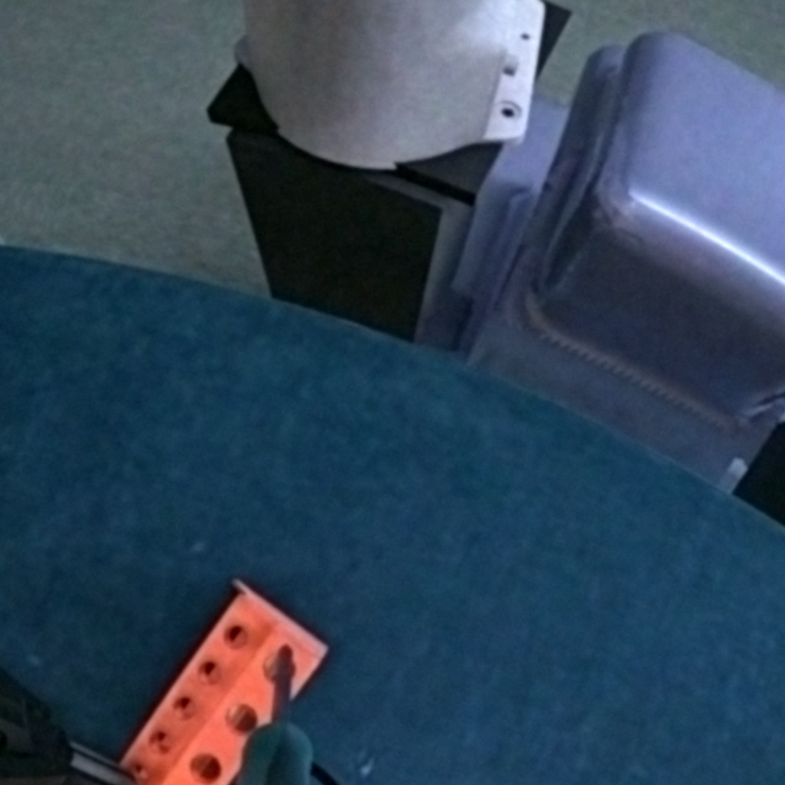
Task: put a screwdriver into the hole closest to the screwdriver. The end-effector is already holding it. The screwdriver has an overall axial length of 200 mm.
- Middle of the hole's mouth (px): (279, 669)
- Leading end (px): (286, 646)
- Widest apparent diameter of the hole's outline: 32 px
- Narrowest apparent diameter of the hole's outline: 32 px
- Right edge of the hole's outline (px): (295, 669)
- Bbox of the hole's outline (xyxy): [263, 653, 294, 685]
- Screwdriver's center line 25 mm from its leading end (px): (284, 667)
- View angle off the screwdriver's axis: 17°
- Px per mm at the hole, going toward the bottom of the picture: 2.6
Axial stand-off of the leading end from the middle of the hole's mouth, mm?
Hard to tell when looking along the axis: roughly 0 to 11 mm. A look from the side would help.
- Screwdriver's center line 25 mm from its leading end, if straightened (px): (279, 649)
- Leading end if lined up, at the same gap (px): (278, 670)
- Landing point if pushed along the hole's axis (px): (286, 645)
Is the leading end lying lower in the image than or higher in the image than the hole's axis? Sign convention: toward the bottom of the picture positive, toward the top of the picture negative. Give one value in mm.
-9.3
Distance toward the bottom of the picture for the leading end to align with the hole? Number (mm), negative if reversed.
9.3
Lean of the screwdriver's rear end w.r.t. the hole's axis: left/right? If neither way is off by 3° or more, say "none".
Right
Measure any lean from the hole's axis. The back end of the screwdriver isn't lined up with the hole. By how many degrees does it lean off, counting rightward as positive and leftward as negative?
+4°
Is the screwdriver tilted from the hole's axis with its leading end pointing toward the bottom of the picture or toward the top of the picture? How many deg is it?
14° up
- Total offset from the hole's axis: 9.7 mm
